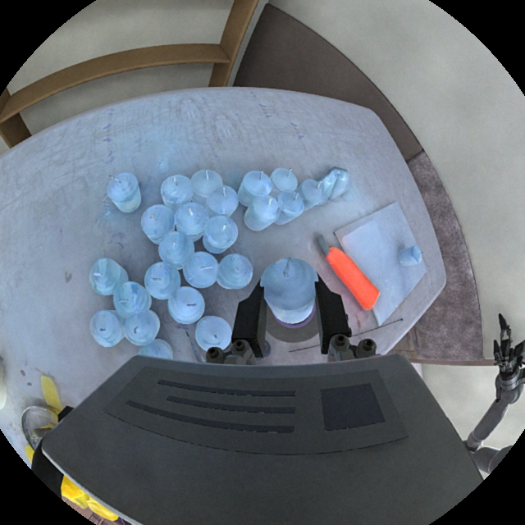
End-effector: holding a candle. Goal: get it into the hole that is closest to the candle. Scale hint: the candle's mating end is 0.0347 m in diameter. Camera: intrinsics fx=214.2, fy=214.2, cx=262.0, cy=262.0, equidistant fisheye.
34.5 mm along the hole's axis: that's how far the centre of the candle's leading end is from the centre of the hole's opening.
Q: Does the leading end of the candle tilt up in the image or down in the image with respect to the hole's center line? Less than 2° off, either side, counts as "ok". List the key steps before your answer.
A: Leading end at (292, 304)
50 mm back along its center line: (287, 274)
If it were straight, that would be at (288, 294)
The difference has a component of 20.4 px up in the image
At about 1.65 px/mm, that's 20.4 / 1.65 = 12.4 mm
Its back end leans asin(12.4 / 50) = 14° that way, so its leading end points down in the image
Answer: Down
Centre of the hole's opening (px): (293, 306)
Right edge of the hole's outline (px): (312, 305)
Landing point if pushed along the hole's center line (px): (294, 308)
